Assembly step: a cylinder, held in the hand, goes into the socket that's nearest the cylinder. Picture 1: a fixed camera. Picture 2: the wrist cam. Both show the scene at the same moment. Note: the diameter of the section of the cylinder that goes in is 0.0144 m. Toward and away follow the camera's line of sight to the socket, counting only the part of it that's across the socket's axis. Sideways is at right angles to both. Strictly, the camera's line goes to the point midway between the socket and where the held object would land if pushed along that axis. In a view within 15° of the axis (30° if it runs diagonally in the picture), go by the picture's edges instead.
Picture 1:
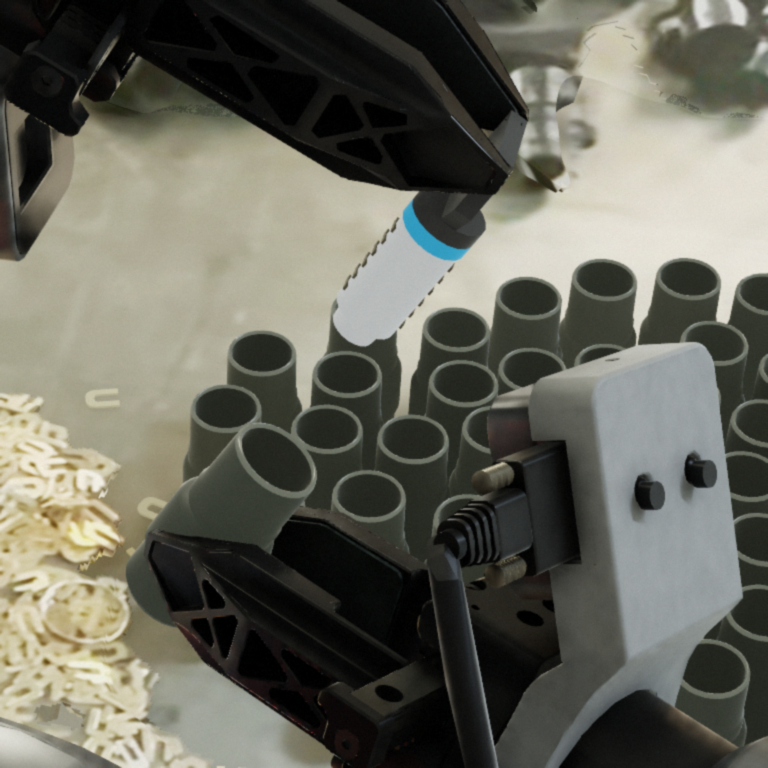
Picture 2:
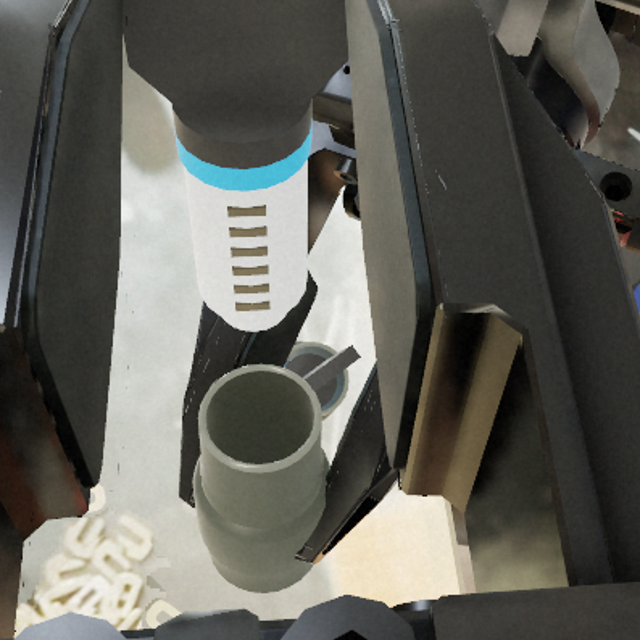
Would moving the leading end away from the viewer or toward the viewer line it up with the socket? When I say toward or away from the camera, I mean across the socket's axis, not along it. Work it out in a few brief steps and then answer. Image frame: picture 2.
Picture 2: leading end at (254, 301), socket at (260, 414)
Picture 1: leading end at (352, 328), socket at (278, 458)
Let g be the gap along the axis, d the offset away from picture 2's camera, and s the offset to the right in picture 2
s ≈ 0.0 mm
In picture 2 it looks 15.3 mm out along the axis: 0.51 g + 0.86 d = 15.3
In picture 1 it looks 31.2 mm out along the axis: 0.81 g + 0.12 d - 0.58 s = 31.2
Solving: g = 39.3 mm, d = -5.5 mm
So: Away

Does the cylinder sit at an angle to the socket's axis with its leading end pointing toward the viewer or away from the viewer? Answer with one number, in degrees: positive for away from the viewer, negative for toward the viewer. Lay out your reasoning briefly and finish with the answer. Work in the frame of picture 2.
If it were straight, the cylinder would be seen about 37° from end-on
It's seen about 37° from end-on
Its back end leans 37 - 37 = 0°
So: 0
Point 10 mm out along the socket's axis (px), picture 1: (301, 429)
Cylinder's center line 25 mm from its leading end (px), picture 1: (418, 250)
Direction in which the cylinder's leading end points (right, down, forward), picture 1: [-0.55, 0.63, 0.54]
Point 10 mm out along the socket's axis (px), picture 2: (258, 382)
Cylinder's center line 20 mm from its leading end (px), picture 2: (248, 203)
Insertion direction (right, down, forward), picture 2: [-0.05, 0.64, 0.77]
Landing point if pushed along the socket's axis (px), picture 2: (261, 443)
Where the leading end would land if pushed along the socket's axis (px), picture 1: (256, 444)

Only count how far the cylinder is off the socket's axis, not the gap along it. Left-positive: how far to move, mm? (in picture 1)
-5.6 mm

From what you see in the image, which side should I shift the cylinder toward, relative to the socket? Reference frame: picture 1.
The right
